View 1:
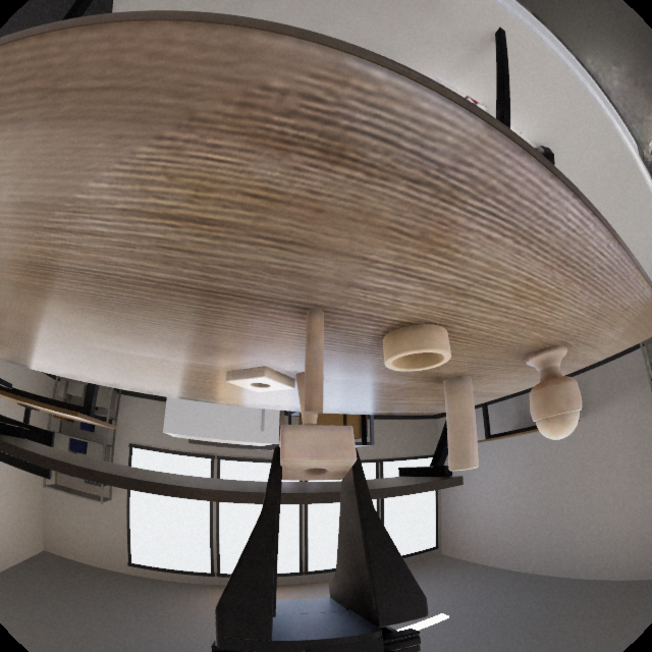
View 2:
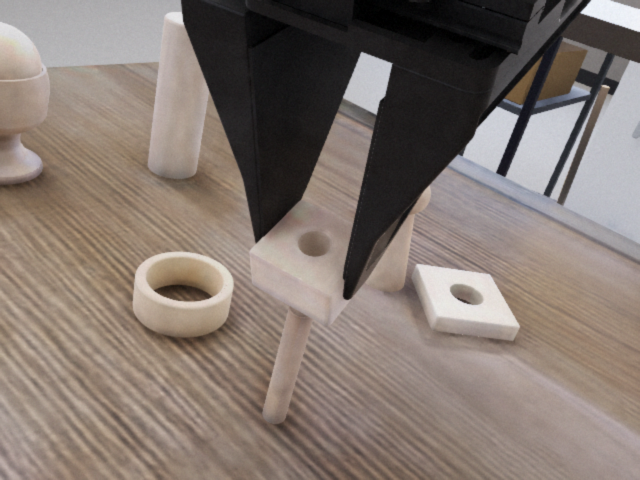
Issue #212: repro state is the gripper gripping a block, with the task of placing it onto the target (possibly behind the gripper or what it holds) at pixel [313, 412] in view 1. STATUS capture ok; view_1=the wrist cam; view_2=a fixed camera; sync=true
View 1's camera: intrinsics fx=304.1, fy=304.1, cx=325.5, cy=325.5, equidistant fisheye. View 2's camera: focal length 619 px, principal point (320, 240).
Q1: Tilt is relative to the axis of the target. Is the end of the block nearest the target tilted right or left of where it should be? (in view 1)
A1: left
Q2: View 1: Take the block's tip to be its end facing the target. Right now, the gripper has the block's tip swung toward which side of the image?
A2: Left
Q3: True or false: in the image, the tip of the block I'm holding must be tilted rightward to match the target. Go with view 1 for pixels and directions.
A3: True
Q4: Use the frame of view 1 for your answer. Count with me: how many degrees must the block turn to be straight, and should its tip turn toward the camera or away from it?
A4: 20.1 degrees, toward the camera.
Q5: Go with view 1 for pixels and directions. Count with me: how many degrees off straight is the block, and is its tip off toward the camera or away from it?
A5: 20.1 degrees, away from the camera.
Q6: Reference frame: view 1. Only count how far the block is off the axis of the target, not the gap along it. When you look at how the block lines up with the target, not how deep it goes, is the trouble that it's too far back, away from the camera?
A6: Yes
